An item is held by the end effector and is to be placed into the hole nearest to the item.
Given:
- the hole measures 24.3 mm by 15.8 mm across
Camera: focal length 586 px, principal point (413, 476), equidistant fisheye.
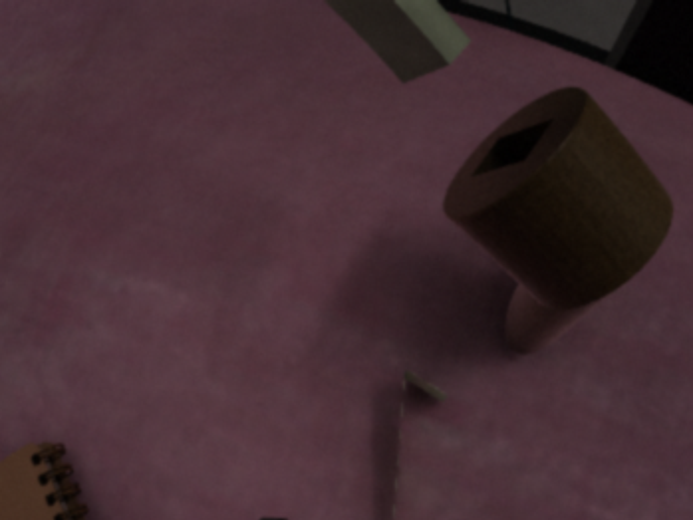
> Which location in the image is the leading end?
(436, 62)

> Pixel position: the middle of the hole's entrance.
(510, 148)

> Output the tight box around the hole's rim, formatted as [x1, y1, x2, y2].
[470, 118, 554, 177]

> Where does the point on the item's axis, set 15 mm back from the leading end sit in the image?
(393, 18)

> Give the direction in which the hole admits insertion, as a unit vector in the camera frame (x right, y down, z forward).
[0.73, 0.46, 0.51]

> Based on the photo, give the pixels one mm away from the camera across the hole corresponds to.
1.2

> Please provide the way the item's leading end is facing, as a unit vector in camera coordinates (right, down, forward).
[0.65, 0.42, 0.63]

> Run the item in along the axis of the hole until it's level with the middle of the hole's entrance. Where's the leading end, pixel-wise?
(520, 141)

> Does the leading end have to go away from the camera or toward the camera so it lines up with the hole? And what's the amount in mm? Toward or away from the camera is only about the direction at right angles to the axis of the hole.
Away, 1.2 mm

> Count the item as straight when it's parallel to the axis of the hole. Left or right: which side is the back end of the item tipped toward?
Right

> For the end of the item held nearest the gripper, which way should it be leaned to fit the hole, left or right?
left

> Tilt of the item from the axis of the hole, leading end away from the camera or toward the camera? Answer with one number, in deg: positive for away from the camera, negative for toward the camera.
+7

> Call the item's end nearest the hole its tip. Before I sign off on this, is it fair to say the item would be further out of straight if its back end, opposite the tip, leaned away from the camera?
No

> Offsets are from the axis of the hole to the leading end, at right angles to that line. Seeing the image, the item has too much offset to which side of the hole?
The right

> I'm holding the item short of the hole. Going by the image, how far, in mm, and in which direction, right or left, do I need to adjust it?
2.9 mm, left
